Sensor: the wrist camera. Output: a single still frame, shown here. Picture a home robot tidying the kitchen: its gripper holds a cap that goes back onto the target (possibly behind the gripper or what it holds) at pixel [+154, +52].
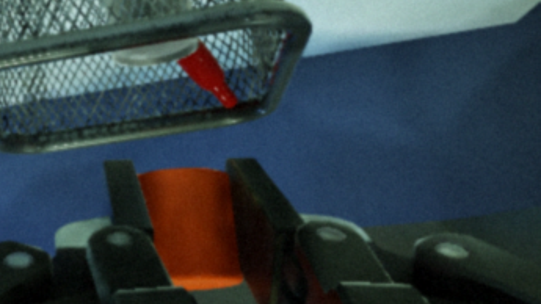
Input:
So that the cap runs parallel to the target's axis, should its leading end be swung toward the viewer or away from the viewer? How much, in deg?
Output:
5.4° toward

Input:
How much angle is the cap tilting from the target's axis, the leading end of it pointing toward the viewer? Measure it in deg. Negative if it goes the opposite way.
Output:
-5.4

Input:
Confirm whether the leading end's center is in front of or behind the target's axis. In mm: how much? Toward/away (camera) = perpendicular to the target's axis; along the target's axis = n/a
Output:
3.8 mm in front

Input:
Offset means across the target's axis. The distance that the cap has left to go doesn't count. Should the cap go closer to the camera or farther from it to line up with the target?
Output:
Farther

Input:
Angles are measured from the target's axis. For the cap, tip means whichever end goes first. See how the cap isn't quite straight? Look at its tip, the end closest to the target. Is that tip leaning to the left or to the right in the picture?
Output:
Right
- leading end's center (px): (175, 181)
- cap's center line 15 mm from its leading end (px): (181, 242)
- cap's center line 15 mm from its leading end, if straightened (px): (185, 242)
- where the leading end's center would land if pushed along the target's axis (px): (154, 47)
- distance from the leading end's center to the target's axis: 3.8 mm
